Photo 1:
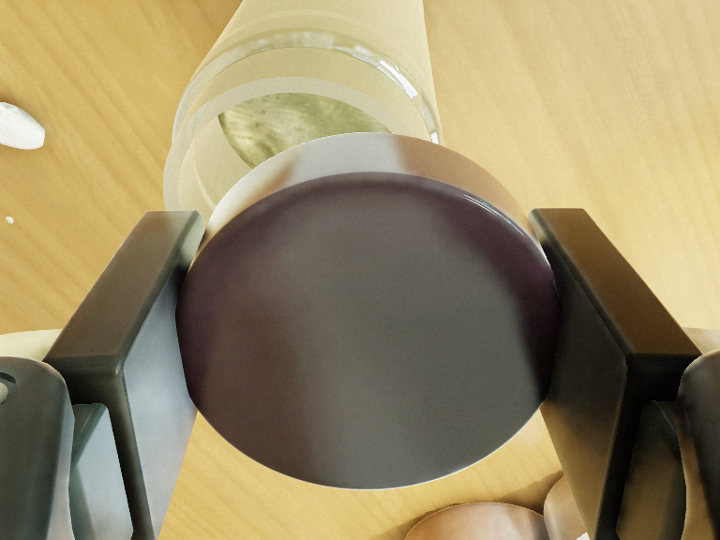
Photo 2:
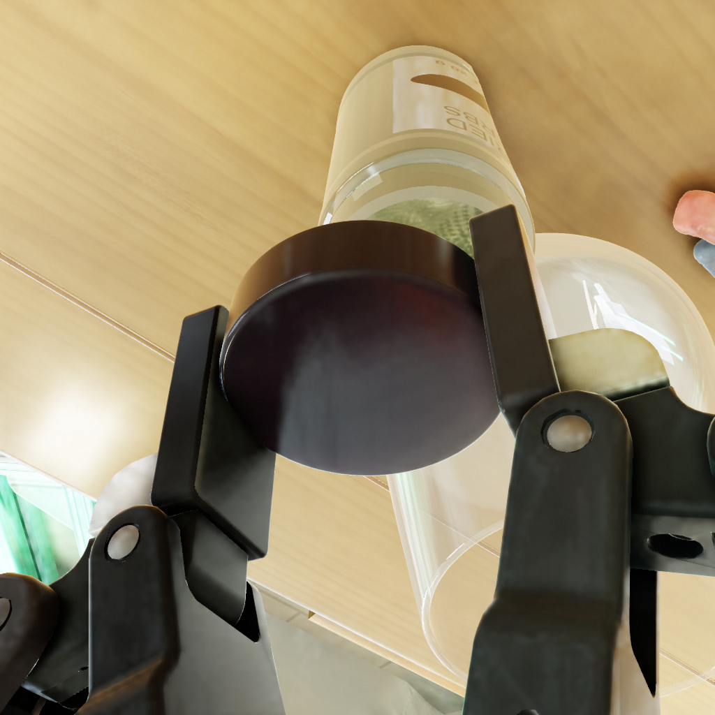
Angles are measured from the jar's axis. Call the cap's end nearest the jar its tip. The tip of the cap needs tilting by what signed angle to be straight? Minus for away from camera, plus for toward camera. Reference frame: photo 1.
+7°
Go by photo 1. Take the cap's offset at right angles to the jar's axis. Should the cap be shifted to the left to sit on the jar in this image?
Yes
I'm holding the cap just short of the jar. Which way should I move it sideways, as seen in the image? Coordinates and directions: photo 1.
Left.
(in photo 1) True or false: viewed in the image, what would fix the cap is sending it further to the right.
False
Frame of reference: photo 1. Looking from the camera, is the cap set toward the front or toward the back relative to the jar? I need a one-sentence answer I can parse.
It is set toward the back.
